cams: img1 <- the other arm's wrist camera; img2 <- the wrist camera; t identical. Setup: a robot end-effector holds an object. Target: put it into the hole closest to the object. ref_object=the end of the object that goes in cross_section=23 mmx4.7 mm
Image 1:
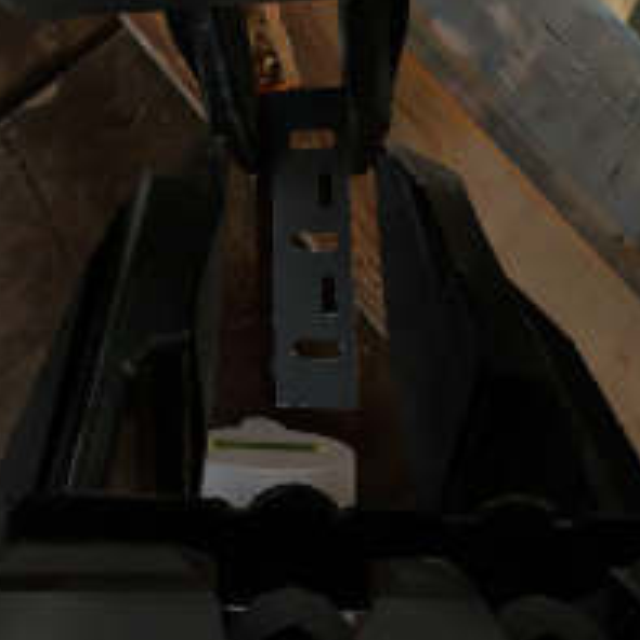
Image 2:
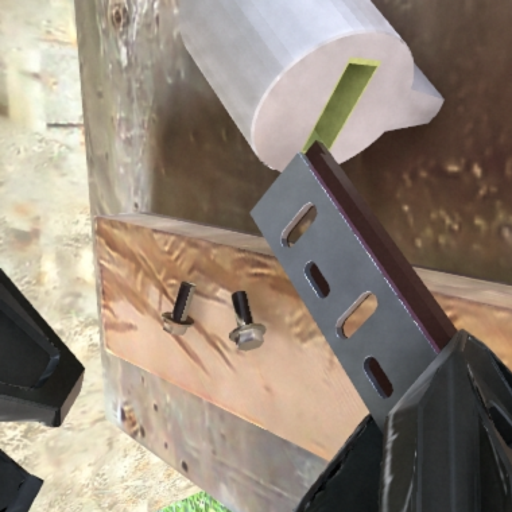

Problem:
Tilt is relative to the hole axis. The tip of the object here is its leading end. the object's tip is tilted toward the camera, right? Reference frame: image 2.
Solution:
no
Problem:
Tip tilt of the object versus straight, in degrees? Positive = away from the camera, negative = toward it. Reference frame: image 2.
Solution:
+6°
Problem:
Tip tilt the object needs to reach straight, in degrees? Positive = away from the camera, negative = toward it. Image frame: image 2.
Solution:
-6°
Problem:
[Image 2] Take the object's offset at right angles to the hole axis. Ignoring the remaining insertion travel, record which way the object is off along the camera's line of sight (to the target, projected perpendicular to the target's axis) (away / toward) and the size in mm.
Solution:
Toward, 9.4 mm
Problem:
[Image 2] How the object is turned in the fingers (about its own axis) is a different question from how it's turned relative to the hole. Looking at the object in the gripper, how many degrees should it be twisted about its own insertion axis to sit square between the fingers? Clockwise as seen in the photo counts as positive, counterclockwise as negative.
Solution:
-5°
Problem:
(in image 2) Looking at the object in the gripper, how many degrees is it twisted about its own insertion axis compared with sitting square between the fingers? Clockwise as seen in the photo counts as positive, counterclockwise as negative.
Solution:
5°
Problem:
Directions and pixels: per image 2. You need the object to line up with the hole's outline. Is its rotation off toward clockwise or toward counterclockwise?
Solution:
It's off toward clockwise.
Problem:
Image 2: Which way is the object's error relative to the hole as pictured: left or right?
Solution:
Left
